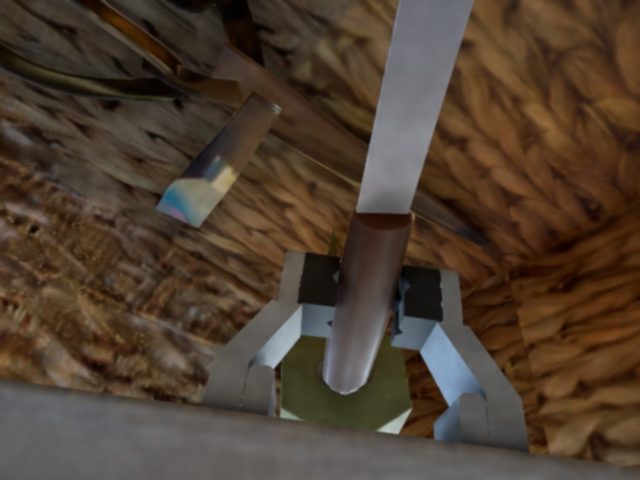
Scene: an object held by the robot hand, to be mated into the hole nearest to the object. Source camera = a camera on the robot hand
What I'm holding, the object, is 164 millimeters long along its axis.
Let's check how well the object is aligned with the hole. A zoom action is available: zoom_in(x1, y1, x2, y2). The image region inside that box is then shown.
zoom_in(220, 260, 440, 480)
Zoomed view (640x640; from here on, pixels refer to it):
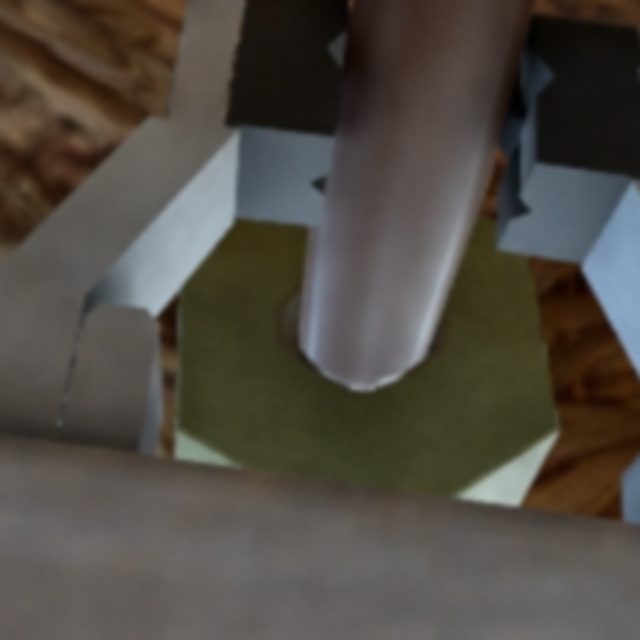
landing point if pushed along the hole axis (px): (348, 407)
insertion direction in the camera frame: [-0.08, 0.68, 0.73]
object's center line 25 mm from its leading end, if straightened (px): (387, 251)
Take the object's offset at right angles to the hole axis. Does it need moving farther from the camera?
Yes.
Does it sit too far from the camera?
No.
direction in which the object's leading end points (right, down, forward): [-0.07, 0.68, 0.73]
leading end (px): (362, 352)
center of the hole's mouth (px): (363, 324)
